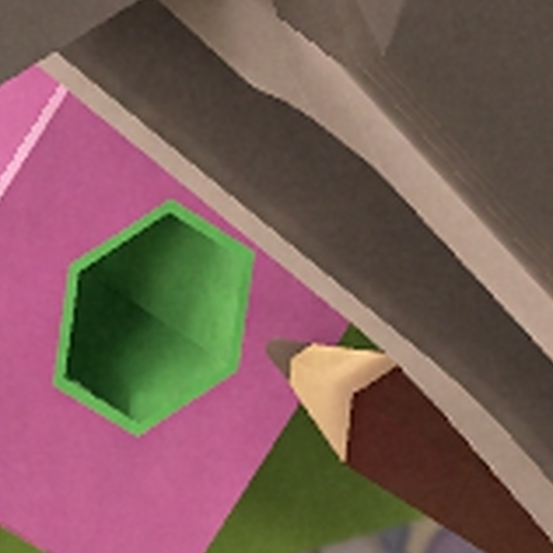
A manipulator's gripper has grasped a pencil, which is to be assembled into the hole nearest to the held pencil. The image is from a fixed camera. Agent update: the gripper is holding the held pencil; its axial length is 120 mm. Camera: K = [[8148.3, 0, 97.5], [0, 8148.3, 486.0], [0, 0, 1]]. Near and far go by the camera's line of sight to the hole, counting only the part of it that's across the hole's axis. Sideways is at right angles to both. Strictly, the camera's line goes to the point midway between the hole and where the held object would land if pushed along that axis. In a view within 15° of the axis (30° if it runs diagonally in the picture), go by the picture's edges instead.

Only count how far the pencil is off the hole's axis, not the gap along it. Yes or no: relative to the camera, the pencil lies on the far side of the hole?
Yes
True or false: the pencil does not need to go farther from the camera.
True
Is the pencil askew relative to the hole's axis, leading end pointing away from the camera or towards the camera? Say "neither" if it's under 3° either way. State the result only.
neither
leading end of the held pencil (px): (270, 344)
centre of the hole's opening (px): (154, 318)
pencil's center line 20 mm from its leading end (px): (455, 458)
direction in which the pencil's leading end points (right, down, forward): [-0.46, -0.31, 0.83]
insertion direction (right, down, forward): [-0.47, -0.33, 0.82]
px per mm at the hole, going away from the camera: 15.3
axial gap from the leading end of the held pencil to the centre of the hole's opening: 4.7 mm
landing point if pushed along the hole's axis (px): (227, 317)
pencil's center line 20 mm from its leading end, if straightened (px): (458, 466)
